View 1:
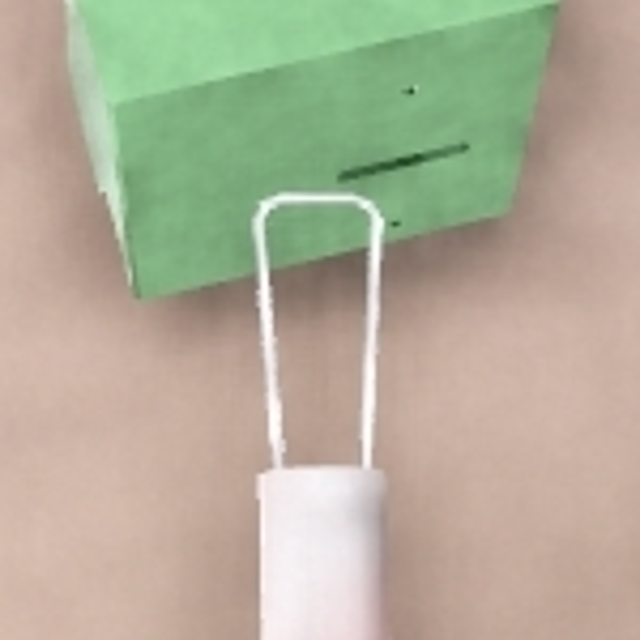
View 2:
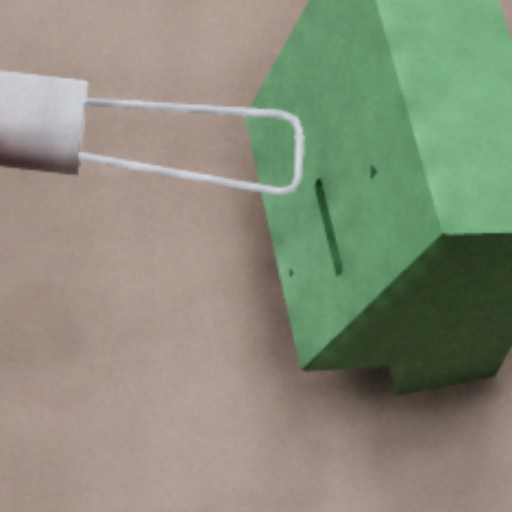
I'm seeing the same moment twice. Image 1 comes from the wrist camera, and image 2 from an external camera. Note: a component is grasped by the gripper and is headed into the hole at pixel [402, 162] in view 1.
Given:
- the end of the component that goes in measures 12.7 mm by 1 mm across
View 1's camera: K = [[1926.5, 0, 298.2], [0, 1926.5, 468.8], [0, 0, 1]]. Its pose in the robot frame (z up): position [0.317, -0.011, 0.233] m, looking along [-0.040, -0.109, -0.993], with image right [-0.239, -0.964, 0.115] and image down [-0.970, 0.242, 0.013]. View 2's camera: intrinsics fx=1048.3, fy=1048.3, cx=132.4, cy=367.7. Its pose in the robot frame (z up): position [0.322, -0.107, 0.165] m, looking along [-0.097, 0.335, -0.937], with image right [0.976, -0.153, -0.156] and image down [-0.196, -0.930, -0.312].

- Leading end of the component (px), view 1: [316, 193]
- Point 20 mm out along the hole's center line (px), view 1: [461, 337]
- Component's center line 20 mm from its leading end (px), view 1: [321, 389]
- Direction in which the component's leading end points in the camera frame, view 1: [-0.02, -0.98, 0.20]
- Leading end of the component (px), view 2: [303, 154]
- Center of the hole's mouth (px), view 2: [328, 226]
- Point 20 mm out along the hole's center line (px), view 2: [179, 230]
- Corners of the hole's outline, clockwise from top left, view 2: [320, 175], [343, 271], [336, 279], [313, 184]
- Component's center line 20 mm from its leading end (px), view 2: [148, 137]
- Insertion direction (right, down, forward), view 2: [0.96, -0.06, 0.27]
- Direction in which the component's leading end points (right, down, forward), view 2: [0.99, 0.10, 0.03]
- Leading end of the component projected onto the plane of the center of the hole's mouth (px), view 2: [317, 154]
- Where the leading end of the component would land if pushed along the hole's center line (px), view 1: [311, 175]

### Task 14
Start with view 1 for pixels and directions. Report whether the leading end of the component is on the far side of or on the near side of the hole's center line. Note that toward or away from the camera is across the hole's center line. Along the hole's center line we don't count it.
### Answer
Near side

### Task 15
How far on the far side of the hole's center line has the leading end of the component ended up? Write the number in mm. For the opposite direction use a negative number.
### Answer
-3.6

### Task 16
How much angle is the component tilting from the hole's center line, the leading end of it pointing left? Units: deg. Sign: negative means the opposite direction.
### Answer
-15.5

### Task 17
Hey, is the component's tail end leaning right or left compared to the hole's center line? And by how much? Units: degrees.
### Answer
15.5 degrees left

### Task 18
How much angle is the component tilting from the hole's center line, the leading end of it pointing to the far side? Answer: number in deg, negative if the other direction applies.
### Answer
-6.9

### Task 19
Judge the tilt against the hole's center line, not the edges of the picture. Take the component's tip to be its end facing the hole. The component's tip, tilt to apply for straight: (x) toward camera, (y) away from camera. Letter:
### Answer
y
